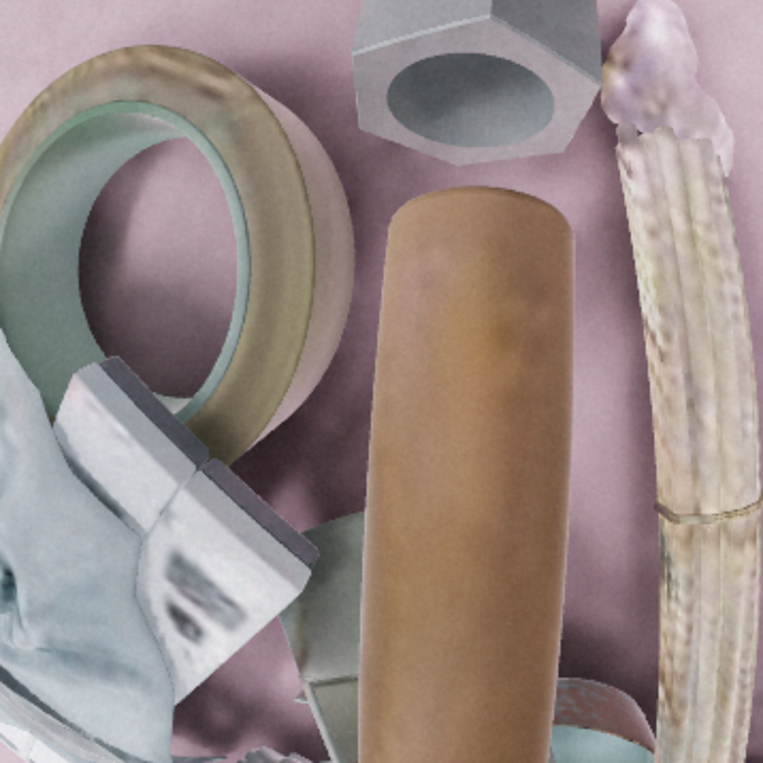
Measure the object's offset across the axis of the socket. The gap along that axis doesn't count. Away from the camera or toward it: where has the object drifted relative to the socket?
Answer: Toward it
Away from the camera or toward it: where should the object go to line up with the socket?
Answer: Away from it
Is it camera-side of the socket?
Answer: Yes.
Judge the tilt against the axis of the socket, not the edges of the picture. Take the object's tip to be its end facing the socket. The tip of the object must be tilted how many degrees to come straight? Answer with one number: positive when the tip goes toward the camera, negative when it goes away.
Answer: +3.2°
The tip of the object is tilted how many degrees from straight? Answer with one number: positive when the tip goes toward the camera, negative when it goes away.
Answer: -3.2°
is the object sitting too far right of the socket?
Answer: yes
